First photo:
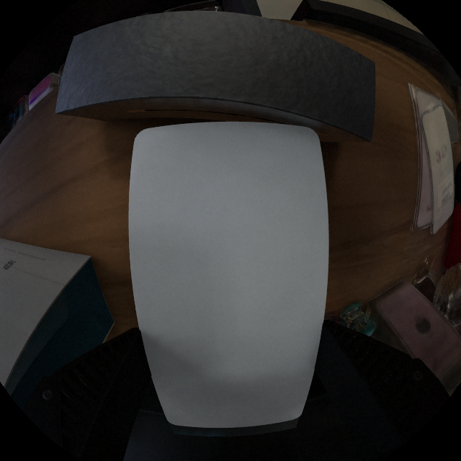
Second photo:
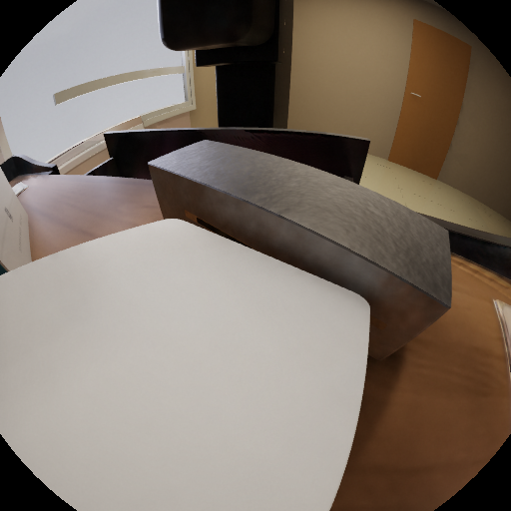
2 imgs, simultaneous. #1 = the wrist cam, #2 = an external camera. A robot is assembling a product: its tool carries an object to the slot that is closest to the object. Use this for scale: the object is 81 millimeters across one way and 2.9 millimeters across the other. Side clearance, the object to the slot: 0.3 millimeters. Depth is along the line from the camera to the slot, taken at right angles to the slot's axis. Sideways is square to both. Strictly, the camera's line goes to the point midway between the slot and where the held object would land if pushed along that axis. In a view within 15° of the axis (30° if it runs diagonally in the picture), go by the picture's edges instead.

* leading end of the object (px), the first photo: (227, 122)
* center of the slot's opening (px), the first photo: (229, 113)
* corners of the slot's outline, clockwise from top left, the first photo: (143, 109), (313, 130), (310, 131), (146, 111)
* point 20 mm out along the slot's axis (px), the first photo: (224, 155)
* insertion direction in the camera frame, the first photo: [0.13, -0.91, -0.38]
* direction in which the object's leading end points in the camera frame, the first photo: [-0.03, -1.00, 0.00]
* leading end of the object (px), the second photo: (256, 254)
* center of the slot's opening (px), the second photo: (266, 259)
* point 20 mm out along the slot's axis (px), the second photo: (230, 294)
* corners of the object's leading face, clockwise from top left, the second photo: (179, 218), (362, 294), (358, 302), (179, 224)
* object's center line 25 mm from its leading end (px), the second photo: (210, 284)
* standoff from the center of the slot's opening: 5.8 mm
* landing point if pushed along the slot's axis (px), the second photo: (266, 245)
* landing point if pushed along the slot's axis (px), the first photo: (229, 110)
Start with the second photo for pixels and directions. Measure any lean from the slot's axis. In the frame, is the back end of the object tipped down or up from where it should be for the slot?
up
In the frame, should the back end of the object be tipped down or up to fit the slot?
down
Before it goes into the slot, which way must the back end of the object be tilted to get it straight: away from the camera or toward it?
The back end must be tilted 24° away from the camera.
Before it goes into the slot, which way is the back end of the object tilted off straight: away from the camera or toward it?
The back end is tilted 24° toward the camera.
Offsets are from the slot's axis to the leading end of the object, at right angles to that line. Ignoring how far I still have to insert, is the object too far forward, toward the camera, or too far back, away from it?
It's too far forward.
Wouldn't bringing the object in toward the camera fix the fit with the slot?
No
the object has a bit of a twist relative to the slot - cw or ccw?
ccw
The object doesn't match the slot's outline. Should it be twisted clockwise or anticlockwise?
clockwise
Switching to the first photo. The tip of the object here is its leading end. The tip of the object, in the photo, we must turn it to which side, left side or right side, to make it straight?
right
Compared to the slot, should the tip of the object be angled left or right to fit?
Right.
